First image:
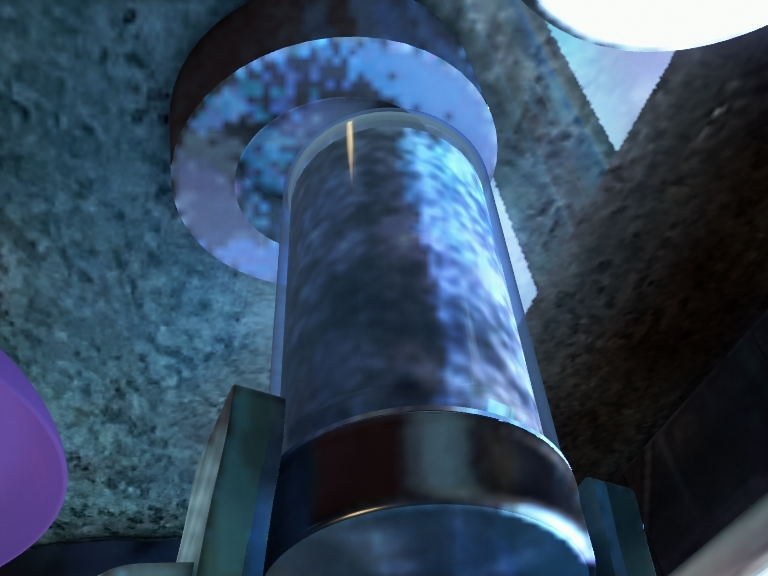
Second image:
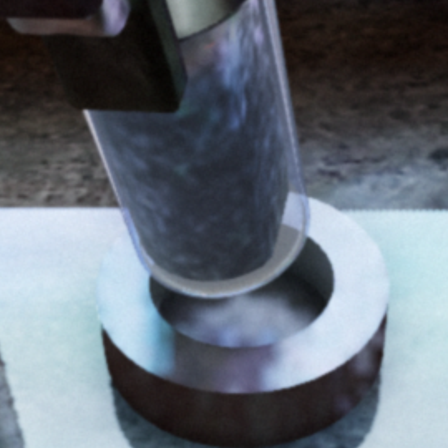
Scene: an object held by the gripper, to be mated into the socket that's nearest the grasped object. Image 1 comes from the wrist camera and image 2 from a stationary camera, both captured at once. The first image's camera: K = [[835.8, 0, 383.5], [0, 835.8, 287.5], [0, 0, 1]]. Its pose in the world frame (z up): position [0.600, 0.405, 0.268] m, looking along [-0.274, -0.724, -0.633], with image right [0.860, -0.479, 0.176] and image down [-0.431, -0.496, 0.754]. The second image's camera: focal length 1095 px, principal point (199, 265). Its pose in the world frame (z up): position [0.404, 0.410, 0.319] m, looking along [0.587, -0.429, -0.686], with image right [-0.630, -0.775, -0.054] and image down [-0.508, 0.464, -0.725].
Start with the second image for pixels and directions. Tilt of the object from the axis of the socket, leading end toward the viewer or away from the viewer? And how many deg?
away, 9°
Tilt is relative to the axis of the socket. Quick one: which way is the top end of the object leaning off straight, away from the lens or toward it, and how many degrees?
Toward the lens, 9°
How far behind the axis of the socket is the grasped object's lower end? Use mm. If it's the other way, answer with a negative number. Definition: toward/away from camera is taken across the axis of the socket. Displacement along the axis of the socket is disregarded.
8
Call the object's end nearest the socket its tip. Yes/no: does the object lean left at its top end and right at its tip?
yes
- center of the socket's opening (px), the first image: (339, 181)
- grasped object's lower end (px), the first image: (386, 193)
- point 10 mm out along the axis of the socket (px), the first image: (346, 213)
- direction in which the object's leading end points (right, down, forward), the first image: [-0.05, -0.65, 0.75]
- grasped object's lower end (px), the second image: (223, 231)
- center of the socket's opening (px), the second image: (241, 278)
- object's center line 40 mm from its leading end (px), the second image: (191, 114)
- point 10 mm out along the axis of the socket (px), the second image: (240, 248)
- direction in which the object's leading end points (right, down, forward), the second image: [0.19, 0.60, 0.78]
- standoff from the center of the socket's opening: 8 mm
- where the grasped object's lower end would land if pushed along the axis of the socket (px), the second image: (224, 255)
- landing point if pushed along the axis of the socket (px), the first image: (379, 168)
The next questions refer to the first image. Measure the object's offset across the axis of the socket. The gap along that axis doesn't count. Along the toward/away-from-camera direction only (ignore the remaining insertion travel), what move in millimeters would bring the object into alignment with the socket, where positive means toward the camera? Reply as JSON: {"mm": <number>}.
{"mm": -1}
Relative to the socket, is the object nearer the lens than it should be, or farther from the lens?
Nearer
